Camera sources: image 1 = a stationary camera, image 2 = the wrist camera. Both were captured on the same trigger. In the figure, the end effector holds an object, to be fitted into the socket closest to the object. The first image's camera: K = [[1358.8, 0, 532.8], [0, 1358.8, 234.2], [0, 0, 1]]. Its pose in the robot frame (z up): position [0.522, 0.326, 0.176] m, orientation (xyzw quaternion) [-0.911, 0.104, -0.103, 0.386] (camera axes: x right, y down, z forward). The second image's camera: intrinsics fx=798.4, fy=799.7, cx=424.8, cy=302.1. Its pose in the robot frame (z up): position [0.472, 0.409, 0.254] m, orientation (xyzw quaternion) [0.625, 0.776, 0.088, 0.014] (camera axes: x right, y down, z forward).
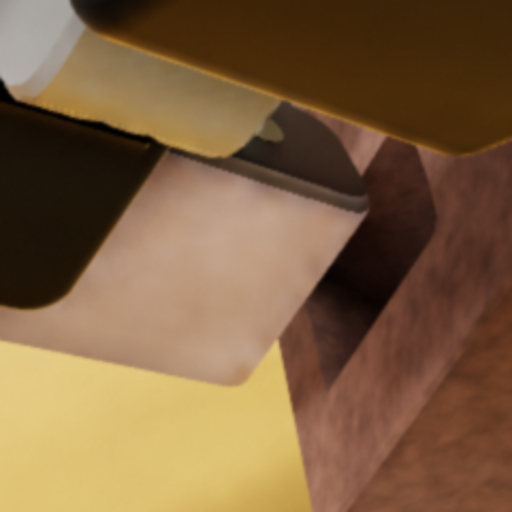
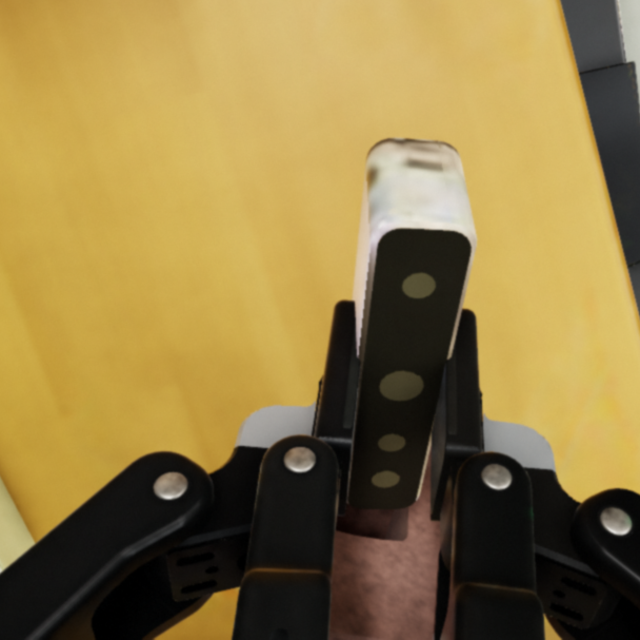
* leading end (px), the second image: (377, 465)
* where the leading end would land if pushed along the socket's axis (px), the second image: (371, 485)
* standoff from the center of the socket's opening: 7 mm
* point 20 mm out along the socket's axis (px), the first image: (187, 208)
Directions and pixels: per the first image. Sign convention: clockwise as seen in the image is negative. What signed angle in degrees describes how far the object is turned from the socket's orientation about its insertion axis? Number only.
7
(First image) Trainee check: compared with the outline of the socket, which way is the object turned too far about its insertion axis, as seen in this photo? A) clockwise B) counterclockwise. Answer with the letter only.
B
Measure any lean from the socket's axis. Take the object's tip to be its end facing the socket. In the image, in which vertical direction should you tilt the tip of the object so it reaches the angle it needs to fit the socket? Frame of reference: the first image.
Up
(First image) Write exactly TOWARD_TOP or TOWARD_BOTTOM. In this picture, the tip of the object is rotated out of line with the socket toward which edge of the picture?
TOWARD_BOTTOM
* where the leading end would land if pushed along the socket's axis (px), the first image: (354, 267)
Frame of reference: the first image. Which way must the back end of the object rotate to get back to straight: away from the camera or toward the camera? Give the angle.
Away from the camera, 10°
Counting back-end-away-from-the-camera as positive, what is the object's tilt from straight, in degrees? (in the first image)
-10 degrees
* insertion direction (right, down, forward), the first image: [0.81, 0.22, 0.54]
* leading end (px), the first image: (298, 254)
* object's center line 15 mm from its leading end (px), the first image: (173, 217)
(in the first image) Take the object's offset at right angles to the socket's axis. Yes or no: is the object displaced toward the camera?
No
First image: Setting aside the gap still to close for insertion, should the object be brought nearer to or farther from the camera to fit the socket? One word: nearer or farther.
nearer
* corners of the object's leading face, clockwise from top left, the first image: (337, 125), (385, 207), (258, 385), (221, 295)
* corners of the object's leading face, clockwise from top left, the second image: (345, 423), (404, 424), (411, 511), (346, 511)
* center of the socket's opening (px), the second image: (371, 493)
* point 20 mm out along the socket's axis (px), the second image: (388, 433)
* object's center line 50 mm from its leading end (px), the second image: (401, 312)
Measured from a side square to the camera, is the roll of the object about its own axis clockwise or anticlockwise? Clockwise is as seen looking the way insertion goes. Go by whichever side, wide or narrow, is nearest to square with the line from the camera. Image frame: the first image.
clockwise
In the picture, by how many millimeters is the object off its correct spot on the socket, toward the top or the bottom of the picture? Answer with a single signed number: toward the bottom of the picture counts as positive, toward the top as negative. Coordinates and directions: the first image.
+2 mm
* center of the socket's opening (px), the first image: (365, 251)
